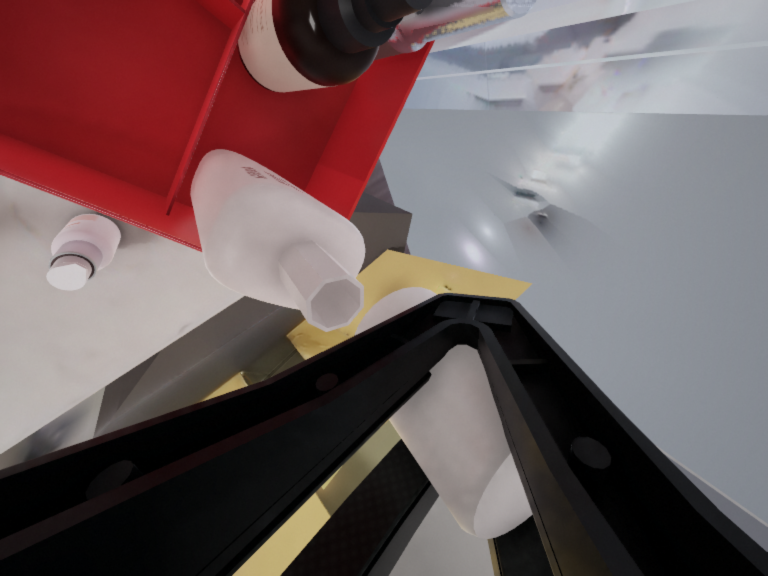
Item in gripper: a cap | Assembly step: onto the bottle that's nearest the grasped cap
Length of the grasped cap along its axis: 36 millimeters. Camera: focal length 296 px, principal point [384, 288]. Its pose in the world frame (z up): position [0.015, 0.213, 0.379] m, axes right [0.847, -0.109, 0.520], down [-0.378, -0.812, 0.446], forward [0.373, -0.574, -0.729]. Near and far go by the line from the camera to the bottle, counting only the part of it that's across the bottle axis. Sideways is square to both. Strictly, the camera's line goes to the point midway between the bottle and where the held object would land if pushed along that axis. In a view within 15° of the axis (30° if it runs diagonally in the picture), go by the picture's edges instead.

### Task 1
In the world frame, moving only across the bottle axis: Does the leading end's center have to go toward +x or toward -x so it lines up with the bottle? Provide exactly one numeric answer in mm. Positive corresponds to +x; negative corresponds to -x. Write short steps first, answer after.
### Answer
Move to the right ≈ -6.9 mm, along [0.92, 0.40, 0.00]
Move away from the viewer ≈ 4.0 mm, along [0.40, -0.92, 0.00]
x: -6.9 × 0.92 + 4.0 × 0.4 = -4.7 mm
Answer: -4.7

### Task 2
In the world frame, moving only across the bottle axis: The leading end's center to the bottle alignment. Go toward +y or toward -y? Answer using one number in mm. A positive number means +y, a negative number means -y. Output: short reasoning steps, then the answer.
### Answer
Move to the right ≈ -6.9 mm, along [0.92, 0.40, 0.00]
Move away from the viewer ≈ 4.0 mm, along [0.40, -0.92, 0.00]
y: -6.9 × 0.4 + 4.0 × -0.92 = -6.4 mm
Answer: -6.4

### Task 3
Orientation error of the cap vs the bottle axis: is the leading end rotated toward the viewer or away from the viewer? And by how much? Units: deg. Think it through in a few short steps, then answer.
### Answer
Leading end at [403, 338]
30 mm back along its center line: [503, 438]
If it were straight, that would be at [509, 445]
The difference has a component of 7.2 px toward the viewer
At about 1.86 px/mm, that's 7.2 / 1.86 = 3.9 mm
Its rear end leans asin(3.9 / 30) = 7° that way, so its leading end points away from the viewer
Answer: away, 7 degrees

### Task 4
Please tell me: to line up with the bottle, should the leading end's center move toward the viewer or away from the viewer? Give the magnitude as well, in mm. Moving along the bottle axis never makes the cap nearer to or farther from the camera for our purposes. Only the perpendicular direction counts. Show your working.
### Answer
Leading end at [403, 338], bottle at [337, 304]
Gap along the axis ≈ 30.8 mm
Pushed straight on, it lands at [347, 282]
Its miss has a component of 10.0 px toward the viewer
Scale that way ≈ 2.52 px/mm
Offset = 10.0 / 2.52 = 4.0 mm
Answer: away, 4.0 mm

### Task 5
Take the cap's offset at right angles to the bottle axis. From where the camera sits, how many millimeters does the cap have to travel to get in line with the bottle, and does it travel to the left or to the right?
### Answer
6.9 mm, to the left

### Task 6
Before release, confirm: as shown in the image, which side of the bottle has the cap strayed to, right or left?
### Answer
Right

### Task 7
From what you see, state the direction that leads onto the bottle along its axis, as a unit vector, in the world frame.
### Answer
[0.00, 0.00, -1.00]

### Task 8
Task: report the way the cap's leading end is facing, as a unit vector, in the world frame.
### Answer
[0.05, -0.12, -0.99]
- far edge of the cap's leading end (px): [426, 366]
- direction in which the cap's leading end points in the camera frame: [-0.46, -0.37, 0.81]
